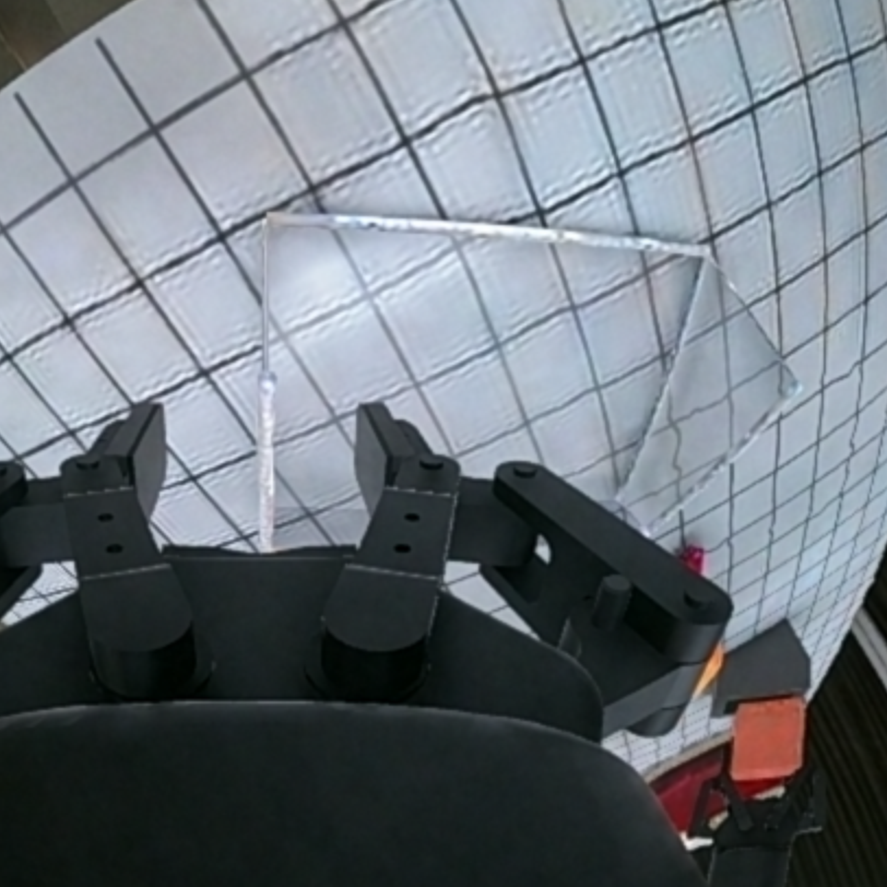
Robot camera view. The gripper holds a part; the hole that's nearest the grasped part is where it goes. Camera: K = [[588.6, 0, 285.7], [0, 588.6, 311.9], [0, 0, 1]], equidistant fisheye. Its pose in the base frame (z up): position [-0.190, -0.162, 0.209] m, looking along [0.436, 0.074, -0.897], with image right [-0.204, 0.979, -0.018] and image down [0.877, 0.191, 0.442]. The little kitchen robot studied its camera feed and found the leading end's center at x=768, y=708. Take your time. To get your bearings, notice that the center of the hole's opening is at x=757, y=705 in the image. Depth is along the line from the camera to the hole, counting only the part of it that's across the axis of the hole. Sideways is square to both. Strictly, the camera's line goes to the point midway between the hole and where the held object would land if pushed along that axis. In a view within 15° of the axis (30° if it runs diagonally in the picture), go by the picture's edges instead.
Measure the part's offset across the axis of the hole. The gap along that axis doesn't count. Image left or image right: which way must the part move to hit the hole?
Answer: Image left
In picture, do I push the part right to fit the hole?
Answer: No
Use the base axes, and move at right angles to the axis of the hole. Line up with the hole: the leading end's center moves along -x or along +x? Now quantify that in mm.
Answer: Unclear from this view: probably between 3.0 mm +x and 17.0 mm +x. A closer look or another angle would help.
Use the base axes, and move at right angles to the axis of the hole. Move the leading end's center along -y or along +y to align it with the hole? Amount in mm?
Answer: Hard to tell from this view: somewhere between 13.0 mm -y and 4.0 mm +y. I'd look again from closer, or from another side.
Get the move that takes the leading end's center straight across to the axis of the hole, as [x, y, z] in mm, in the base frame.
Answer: [10.9, -4.6, -5.8]
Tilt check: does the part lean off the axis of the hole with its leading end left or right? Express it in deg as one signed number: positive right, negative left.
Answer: 0
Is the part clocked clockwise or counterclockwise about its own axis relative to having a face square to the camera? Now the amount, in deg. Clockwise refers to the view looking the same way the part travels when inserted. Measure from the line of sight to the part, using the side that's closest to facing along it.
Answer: Clockwise, 6°
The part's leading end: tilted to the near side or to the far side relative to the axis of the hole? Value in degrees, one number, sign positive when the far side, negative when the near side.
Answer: 0
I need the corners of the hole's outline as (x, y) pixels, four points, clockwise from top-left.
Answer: x=727, y=700, x=794, y=693, x=783, y=709, x=722, y=714
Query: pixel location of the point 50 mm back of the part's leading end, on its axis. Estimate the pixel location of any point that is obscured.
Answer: x=764, y=755
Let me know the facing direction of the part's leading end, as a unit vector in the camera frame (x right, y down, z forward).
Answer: [0.36, -0.65, 0.67]
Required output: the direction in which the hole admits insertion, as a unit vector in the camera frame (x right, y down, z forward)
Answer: [0.36, -0.65, 0.66]
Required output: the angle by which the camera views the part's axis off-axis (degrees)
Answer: 78°
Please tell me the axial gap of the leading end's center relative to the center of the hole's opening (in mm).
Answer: 5.4 mm
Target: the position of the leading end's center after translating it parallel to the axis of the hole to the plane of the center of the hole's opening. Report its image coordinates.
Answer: x=768, y=702
